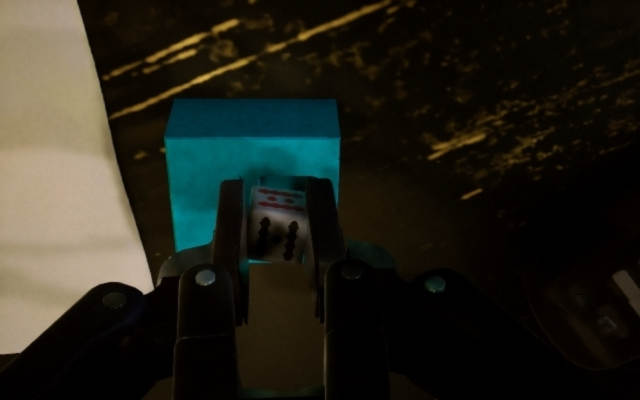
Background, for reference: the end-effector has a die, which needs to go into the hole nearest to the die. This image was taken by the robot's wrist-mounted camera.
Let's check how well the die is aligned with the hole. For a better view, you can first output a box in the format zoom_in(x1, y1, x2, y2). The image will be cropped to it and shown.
zoom_in(200, 140, 340, 280)
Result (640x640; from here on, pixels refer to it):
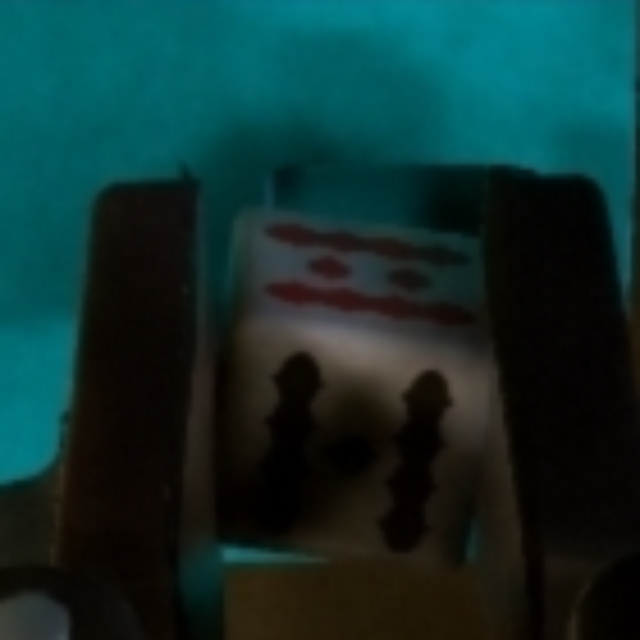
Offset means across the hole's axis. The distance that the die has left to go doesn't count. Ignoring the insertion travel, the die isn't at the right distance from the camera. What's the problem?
It's too close to the camera.
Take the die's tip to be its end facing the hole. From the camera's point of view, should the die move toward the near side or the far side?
Toward the far side.
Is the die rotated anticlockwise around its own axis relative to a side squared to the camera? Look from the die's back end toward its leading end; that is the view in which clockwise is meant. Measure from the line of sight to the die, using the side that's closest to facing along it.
no
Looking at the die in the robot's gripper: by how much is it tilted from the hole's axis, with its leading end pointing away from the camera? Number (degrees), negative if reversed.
6
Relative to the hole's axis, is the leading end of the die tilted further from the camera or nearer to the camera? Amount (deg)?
further, 6 degrees
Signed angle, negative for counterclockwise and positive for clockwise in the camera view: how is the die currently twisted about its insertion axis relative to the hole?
10°
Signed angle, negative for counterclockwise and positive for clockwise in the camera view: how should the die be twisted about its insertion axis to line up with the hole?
-10°
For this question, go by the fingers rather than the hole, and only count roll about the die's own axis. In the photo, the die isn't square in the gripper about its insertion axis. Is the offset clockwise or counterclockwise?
Clockwise
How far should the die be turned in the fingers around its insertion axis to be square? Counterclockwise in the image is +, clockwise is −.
11°
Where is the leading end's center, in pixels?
[346, 326]
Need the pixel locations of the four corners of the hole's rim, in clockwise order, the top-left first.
[264, 166], [546, 166], [540, 393], [270, 393]
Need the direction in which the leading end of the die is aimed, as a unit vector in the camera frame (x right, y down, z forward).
[-0.06, -0.47, 0.88]
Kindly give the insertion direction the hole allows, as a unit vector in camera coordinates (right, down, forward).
[-0.04, -0.56, 0.83]
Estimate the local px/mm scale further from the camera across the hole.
12.8
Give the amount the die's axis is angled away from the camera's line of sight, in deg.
29 degrees
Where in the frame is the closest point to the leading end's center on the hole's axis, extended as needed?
[406, 356]
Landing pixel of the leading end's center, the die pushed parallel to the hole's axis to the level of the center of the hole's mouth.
[348, 253]
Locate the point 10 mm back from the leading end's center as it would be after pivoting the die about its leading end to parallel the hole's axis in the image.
[344, 421]
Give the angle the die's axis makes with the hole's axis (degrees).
6 degrees
